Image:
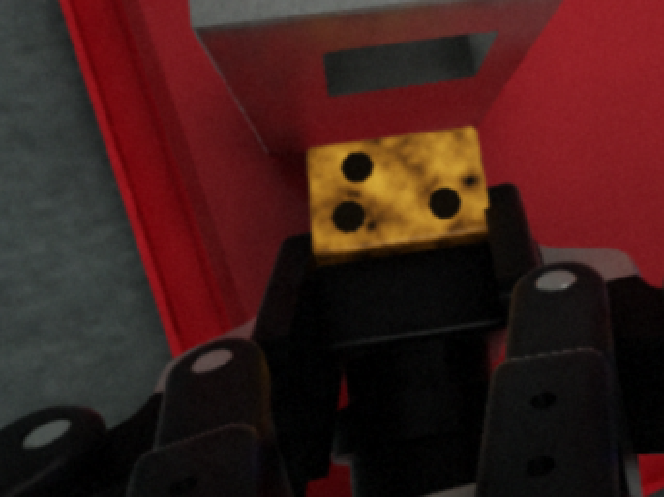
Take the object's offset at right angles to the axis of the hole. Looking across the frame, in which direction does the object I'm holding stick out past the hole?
To the left.

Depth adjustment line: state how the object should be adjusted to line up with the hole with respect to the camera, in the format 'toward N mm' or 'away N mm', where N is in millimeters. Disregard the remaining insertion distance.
toward 5.0 mm

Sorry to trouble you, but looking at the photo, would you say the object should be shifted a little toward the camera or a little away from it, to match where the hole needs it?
toward

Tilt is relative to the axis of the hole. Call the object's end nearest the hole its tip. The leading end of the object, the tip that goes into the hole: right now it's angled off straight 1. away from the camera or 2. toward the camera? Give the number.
1

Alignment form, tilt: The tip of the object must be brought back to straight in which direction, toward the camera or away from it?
The tip must be brought back 14° toward the camera.

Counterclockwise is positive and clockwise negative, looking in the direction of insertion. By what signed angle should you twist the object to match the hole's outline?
-3°

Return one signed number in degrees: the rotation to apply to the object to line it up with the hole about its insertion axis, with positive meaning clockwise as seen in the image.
3

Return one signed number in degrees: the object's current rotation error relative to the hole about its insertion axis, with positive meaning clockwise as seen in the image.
-3
